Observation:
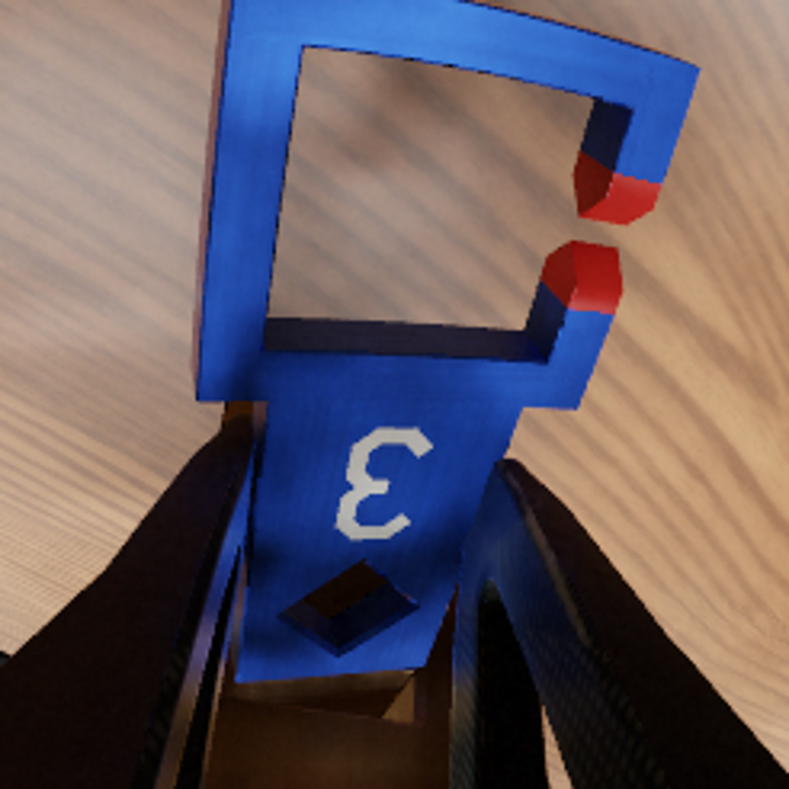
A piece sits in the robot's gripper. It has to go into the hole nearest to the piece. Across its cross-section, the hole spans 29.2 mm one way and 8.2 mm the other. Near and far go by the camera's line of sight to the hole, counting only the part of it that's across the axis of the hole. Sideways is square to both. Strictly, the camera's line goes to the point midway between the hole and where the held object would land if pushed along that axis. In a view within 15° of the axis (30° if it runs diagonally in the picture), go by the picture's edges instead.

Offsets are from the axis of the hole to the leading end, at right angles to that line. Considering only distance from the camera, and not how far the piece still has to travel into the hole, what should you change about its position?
Move it closer to the camera
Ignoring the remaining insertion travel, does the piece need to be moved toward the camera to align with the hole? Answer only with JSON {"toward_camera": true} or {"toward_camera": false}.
{"toward_camera": true}
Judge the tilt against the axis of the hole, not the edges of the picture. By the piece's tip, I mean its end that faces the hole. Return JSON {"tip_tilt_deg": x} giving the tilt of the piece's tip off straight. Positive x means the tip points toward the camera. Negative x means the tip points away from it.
{"tip_tilt_deg": 13}
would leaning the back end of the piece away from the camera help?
no
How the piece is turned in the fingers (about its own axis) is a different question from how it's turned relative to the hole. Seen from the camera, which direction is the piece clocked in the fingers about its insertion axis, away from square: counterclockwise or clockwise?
counterclockwise
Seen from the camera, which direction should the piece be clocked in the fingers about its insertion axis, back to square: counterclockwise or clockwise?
clockwise
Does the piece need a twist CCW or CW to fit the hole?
It needs a 15° twist CW.
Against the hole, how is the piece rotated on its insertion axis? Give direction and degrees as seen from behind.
Anticlockwise 15°
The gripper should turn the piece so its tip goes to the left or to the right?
So the tip goes to the left.
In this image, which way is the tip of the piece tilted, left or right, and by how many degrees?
Right, 6 degrees
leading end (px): (328, 656)
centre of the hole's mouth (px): (317, 682)
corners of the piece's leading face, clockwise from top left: (228, 644), (411, 631), (424, 667), (235, 683)
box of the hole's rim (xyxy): [214, 642, 415, 722]
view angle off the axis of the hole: 23 deg
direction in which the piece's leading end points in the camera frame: [-0.14, 0.69, 0.71]
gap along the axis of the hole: 3 mm
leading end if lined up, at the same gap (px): (320, 676)
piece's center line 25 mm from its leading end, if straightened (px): (365, 572)
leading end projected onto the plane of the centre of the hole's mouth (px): (325, 663)
